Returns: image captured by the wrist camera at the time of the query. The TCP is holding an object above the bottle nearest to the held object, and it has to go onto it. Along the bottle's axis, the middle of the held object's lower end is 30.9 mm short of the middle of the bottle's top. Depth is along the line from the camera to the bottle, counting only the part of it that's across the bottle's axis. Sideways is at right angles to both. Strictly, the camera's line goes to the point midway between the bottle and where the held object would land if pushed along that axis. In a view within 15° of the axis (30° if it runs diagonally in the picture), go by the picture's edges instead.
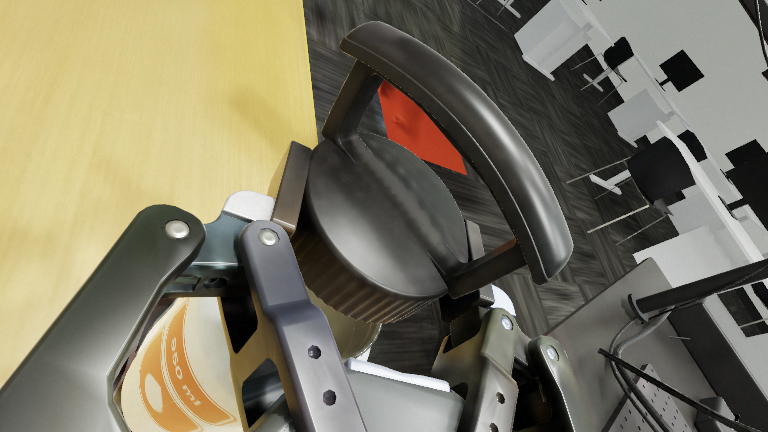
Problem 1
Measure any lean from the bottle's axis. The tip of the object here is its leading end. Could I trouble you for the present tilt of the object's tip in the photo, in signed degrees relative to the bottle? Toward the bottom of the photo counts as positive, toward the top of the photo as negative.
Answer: +4°

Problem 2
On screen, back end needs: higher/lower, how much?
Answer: Lower, 4°

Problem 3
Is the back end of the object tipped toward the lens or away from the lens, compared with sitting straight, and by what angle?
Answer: Toward the lens, 2°

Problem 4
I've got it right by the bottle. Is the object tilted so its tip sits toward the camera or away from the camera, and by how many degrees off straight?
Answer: Tip away from the camera, 2°

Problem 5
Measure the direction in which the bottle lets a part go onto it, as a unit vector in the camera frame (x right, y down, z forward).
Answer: [-0.61, 0.47, 0.64]

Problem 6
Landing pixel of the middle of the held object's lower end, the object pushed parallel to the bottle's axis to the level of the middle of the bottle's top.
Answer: (322, 267)

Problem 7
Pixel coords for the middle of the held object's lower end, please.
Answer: (363, 237)

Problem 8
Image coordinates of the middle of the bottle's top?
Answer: (332, 290)
